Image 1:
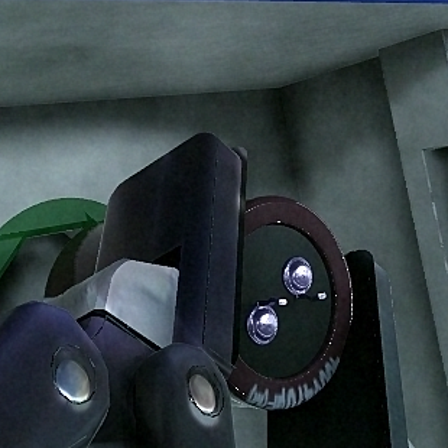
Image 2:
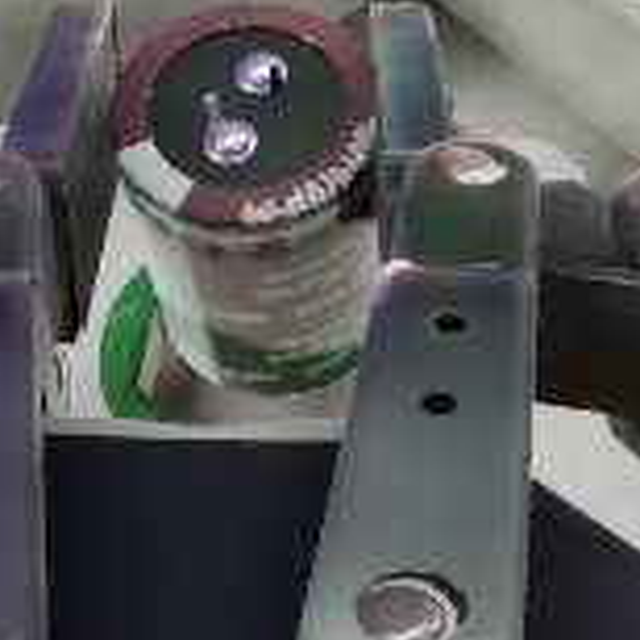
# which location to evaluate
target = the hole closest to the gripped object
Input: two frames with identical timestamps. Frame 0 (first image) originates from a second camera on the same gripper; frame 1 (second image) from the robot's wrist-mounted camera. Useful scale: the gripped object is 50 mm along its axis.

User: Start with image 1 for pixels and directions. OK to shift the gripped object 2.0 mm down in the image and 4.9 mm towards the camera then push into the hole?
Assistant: No. Swing the gripped object's back end 2° up in the image, pivoting on its leading end. Then make that move, and guide it straight in.
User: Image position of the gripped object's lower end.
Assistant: [115, 303]
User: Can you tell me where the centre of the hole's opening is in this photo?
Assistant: [74, 318]
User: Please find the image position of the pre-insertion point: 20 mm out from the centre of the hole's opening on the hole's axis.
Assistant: [135, 313]
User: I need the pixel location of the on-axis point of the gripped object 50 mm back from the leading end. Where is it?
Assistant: [300, 299]
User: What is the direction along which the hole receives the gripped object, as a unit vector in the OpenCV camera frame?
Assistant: [-0.66, 0.25, 0.71]
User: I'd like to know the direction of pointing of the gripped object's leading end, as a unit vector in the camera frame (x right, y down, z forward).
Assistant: [-0.65, 0.22, 0.73]
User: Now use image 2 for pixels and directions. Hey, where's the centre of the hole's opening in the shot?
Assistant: [257, 349]
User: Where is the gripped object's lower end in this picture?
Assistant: [277, 300]
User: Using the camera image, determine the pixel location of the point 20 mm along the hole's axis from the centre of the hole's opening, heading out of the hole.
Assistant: [242, 276]
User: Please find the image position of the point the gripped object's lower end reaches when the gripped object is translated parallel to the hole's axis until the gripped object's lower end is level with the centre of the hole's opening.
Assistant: [280, 323]
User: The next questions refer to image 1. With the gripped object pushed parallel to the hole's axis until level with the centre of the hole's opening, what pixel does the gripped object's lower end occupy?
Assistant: [96, 305]
